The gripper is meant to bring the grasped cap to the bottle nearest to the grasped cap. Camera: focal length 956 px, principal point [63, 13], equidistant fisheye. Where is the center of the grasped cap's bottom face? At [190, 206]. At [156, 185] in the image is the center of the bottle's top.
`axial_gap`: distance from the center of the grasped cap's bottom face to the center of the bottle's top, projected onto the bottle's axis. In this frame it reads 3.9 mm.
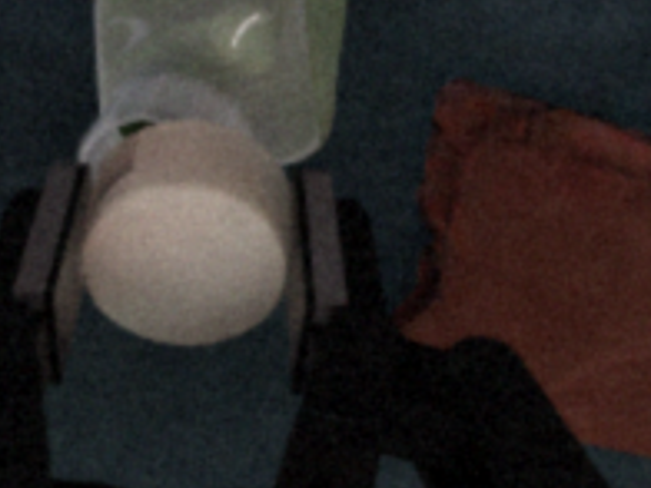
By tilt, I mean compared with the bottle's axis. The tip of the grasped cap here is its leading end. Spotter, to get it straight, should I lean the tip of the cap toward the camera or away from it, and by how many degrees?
Toward the camera, 6°

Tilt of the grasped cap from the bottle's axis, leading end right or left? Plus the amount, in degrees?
left, 9 deg

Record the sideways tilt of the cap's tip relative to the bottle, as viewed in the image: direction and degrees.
Left, 9°

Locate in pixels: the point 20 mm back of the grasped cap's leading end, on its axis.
[183, 272]

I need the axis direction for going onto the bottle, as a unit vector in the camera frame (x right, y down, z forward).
[0.36, -0.44, 0.82]

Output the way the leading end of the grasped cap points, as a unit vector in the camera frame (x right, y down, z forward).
[0.18, -0.41, 0.89]

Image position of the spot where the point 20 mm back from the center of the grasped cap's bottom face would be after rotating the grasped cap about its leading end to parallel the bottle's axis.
[161, 273]

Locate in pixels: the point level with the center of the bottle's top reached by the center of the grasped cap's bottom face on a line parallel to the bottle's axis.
[196, 194]
